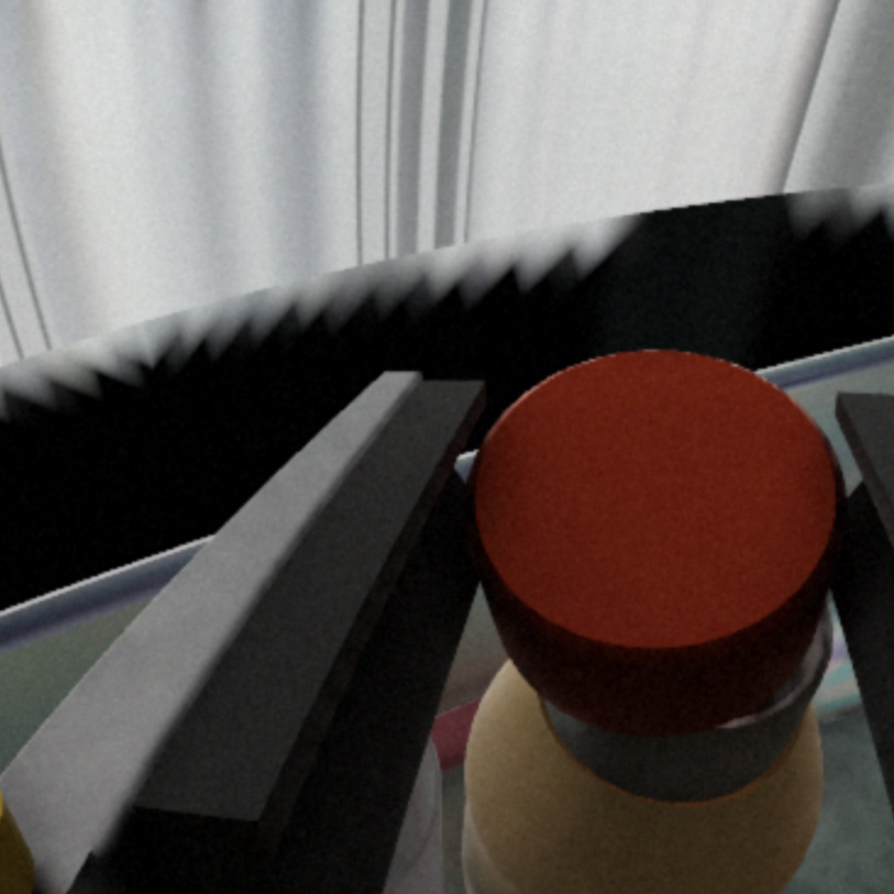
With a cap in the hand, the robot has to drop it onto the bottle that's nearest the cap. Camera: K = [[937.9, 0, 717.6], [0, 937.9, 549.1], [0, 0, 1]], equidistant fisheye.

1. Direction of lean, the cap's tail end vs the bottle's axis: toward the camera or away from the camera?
toward
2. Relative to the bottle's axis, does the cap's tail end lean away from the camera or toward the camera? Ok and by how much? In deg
toward, 11°
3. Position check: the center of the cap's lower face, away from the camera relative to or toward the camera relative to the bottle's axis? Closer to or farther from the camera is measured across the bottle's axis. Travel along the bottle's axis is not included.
toward
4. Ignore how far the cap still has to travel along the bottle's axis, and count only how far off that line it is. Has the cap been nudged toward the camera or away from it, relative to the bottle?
Toward it
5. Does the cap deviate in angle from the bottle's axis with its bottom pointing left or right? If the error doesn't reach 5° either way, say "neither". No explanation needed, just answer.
right
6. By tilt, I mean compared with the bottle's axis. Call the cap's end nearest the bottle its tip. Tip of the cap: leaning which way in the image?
Right
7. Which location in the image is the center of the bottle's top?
(695, 610)
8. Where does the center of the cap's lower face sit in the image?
(656, 579)
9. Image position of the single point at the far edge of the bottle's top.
(722, 510)
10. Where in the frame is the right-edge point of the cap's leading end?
(820, 616)
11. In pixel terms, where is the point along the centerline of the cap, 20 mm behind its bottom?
(655, 483)
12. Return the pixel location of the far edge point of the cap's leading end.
(693, 450)
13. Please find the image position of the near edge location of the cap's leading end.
(614, 732)
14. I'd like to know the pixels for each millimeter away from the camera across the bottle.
6.3
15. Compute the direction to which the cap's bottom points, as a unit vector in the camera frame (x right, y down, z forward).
[-0.05, 0.52, 0.85]
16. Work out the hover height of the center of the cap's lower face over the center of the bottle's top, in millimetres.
5.0 mm
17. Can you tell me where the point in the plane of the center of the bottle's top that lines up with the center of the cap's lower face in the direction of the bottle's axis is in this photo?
(650, 604)
